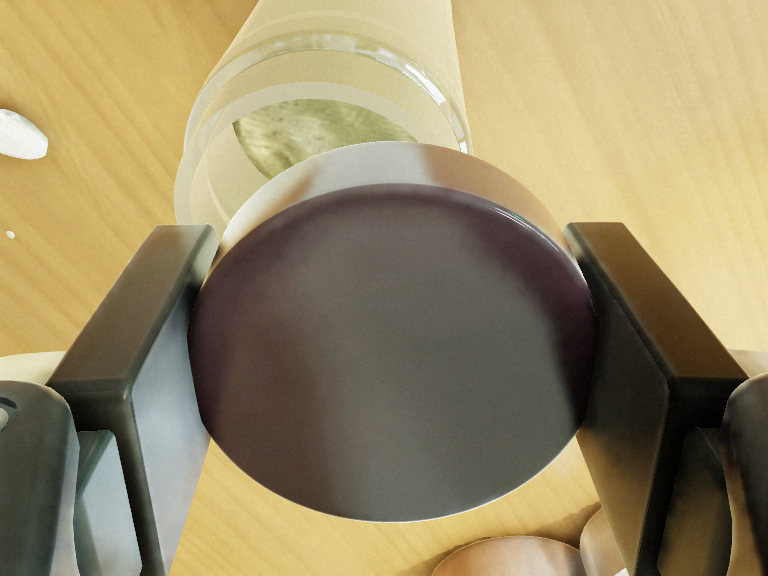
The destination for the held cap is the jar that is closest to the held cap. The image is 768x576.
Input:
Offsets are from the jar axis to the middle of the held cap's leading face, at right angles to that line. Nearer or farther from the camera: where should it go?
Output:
nearer

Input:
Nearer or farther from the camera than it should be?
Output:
farther

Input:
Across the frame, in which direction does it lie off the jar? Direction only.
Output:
right

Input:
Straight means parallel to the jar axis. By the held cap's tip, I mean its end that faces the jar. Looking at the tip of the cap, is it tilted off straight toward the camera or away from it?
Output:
Away

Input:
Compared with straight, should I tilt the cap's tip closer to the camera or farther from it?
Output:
Closer to the camera.
